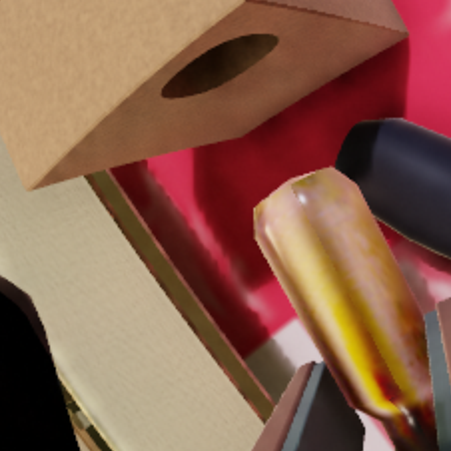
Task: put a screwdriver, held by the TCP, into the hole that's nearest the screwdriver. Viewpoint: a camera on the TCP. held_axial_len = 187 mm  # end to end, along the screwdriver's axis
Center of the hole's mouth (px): (220, 66)
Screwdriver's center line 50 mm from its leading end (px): (397, 381)
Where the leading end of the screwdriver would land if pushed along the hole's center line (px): (236, 77)
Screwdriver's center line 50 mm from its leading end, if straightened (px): (393, 382)

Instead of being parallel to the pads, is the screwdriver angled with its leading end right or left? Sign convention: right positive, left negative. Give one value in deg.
-1

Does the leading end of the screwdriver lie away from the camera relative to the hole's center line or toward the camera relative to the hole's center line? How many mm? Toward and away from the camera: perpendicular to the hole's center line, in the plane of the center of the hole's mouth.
Away, 12.8 mm

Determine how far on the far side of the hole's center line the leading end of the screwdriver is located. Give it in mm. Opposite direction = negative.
12.8
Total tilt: 1°
